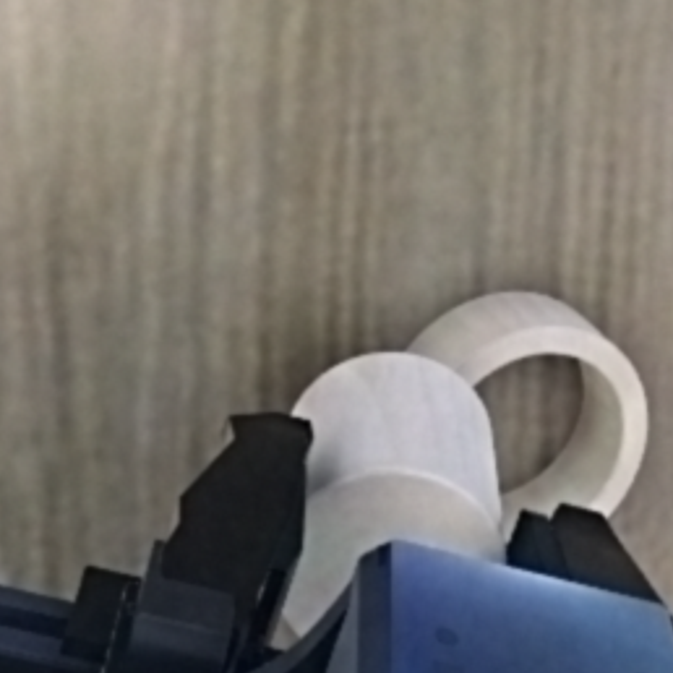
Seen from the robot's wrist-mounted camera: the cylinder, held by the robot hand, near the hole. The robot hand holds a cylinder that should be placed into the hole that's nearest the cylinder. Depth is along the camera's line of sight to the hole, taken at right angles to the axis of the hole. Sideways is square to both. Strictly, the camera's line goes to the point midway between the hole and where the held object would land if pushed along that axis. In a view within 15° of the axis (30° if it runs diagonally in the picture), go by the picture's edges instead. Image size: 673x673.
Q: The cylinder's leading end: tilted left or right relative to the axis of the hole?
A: right

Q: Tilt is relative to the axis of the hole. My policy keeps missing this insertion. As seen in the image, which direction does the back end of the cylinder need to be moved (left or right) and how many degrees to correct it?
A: Right, 16.9 degrees

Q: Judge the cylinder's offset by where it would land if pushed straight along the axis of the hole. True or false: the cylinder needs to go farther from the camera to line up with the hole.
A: True

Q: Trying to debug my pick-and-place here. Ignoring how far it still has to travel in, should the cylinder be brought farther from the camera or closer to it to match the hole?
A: Farther

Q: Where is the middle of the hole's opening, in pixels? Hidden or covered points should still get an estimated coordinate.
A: (532, 450)

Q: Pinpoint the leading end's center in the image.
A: (389, 443)

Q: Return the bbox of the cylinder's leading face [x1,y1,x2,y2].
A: [285, 351, 491, 533]

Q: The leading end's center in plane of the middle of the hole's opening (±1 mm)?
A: no

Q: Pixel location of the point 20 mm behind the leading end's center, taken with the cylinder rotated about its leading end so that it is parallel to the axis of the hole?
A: (440, 514)

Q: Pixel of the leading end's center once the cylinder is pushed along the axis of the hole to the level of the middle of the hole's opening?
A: (366, 412)
